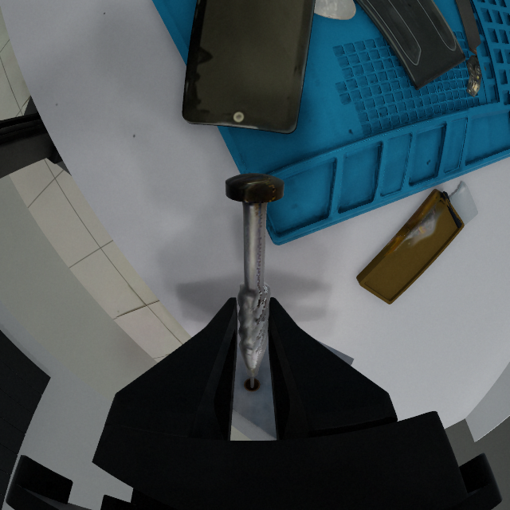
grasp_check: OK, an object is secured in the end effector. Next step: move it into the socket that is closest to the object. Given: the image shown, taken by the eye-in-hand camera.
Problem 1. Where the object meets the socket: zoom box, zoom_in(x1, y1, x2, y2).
zoom_in(210, 340, 310, 440)
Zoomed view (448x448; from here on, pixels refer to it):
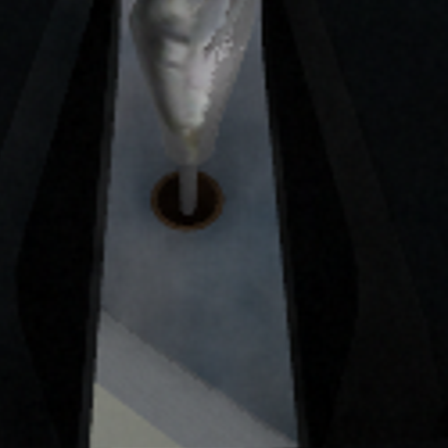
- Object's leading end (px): x=188, y=208
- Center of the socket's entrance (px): x=187, y=199
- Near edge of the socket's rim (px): x=187, y=225
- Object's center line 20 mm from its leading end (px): x=188, y=137
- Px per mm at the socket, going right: 7.0
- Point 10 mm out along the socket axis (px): x=187, y=166
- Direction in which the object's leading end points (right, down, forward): [-0.01, 0.85, 0.53]
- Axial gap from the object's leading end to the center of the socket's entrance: 0.7 mm
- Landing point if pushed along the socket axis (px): x=188, y=210

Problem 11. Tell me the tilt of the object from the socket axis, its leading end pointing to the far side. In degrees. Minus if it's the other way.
0

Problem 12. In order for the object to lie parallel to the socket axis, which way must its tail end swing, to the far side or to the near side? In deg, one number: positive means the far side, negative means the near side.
0

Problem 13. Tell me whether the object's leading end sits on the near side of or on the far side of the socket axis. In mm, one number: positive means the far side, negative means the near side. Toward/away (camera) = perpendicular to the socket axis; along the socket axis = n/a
-1.8

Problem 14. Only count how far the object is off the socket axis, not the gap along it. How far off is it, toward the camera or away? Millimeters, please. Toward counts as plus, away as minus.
+1.8 mm
